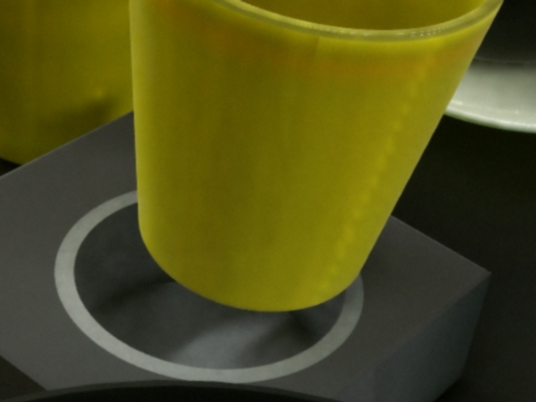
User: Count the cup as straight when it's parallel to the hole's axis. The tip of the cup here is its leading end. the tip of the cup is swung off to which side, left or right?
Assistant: left
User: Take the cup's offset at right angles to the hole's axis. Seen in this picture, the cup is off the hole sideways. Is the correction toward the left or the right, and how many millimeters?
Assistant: Toward the left, 8.4 mm
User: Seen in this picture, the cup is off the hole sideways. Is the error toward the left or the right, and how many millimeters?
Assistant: Toward the right, 8.4 mm
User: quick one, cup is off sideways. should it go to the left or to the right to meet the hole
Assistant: to the left
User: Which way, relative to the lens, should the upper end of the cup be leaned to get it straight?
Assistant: Away from the lens
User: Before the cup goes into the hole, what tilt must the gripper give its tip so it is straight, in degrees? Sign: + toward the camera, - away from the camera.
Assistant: +3°
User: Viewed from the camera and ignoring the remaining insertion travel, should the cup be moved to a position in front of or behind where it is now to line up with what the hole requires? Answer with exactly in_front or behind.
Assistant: in_front
